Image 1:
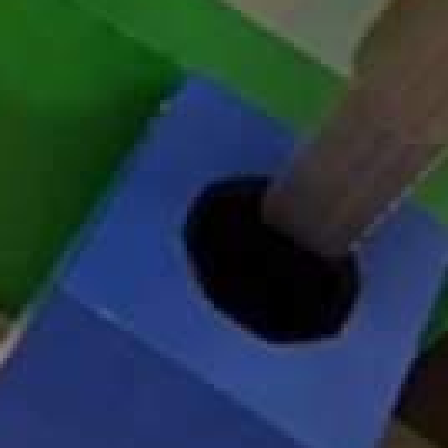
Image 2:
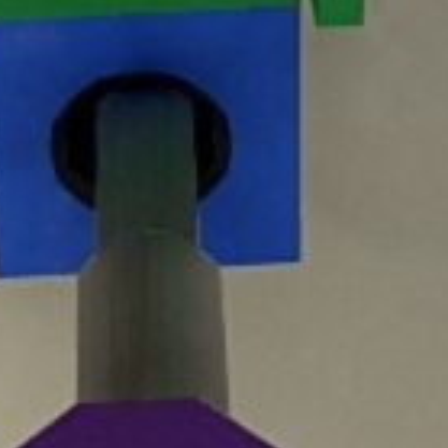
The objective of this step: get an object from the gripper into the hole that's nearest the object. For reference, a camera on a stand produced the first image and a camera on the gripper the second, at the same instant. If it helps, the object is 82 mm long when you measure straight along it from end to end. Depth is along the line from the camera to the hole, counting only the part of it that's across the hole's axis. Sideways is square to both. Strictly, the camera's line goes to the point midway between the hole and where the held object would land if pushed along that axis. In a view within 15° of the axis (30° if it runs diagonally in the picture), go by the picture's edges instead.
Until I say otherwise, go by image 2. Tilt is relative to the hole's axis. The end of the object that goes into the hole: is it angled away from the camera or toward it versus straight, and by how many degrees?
Toward the camera, 4°
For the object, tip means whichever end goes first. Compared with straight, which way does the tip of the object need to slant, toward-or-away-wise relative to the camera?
Away from the camera
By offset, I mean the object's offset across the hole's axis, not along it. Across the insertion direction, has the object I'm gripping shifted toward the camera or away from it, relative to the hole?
It has shifted toward the camera.
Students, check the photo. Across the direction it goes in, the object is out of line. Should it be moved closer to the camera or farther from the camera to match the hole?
Farther
